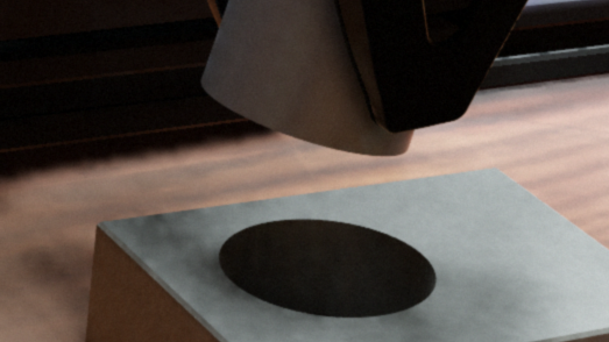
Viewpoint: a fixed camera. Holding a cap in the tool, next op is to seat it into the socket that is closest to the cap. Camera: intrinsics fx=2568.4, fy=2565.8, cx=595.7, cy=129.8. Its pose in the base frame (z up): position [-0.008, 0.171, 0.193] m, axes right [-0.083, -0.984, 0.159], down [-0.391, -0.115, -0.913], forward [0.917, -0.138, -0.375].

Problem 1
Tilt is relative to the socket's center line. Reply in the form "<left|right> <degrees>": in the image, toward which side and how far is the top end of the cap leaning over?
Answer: right 11
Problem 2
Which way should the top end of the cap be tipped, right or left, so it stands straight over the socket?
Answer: It should be tipped left.
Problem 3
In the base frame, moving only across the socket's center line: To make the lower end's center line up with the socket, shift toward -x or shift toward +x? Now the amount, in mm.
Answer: -x, 3 mm
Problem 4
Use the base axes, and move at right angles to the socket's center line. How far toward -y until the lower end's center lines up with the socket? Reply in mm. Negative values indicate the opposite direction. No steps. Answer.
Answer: 6
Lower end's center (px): (305, 113)
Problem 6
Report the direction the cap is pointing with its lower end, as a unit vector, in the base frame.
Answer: [-0.15, 0.20, -0.97]
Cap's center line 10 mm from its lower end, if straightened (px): (313, 51)
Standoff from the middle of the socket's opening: 23 mm
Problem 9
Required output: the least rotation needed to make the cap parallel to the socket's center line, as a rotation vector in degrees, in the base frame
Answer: [-11, -8, 0]
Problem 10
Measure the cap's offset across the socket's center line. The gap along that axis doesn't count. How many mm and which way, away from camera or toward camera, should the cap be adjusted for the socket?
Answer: 3 mm toward the camera.
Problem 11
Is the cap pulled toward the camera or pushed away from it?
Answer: pushed
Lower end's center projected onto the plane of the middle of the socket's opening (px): (287, 253)
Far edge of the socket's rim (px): (333, 221)
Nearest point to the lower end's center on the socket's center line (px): (347, 126)
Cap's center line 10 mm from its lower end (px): (326, 51)
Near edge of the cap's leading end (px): (304, 140)
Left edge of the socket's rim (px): (219, 253)
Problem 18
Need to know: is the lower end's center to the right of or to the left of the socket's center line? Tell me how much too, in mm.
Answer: Left, 6 mm
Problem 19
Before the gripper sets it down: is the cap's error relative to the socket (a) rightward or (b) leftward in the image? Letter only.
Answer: b
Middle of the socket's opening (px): (328, 266)
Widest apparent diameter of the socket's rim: 218 px
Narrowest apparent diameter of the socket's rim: 95 px
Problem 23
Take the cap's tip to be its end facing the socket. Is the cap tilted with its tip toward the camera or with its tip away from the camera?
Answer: It's tilted 9° with its tip toward the camera.
